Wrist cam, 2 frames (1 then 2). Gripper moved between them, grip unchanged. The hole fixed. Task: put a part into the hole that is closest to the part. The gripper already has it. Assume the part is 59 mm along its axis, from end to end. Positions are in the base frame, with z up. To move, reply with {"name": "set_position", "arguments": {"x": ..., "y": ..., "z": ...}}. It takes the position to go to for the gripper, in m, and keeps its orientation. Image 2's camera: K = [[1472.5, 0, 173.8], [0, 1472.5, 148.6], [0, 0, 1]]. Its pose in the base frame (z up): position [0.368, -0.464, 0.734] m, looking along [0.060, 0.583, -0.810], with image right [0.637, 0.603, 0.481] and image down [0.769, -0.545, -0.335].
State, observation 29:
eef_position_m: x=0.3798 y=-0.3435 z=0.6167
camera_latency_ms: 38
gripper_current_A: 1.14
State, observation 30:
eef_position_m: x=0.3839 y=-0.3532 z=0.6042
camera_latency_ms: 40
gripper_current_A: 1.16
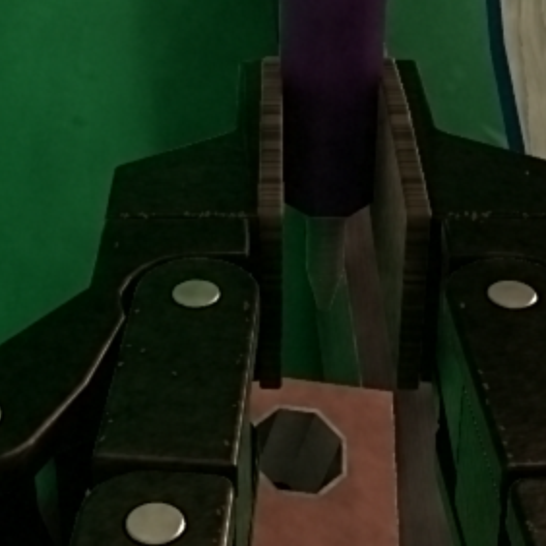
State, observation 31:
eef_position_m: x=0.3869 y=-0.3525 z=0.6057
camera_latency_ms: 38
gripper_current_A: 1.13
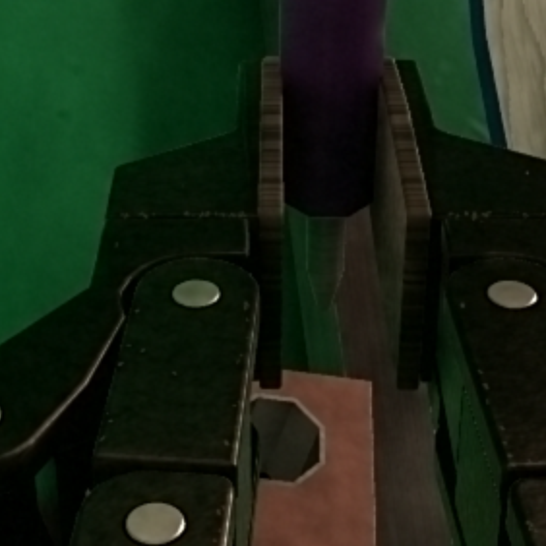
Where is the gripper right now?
x=0.3869 y=-0.3525 z=0.6057
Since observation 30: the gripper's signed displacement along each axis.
x=0.0030 y=0.0007 z=0.0015
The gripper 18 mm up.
{"name": "set_position", "arguments": {"x": 0.3869, "y": -0.3525, "z": 0.6237}}
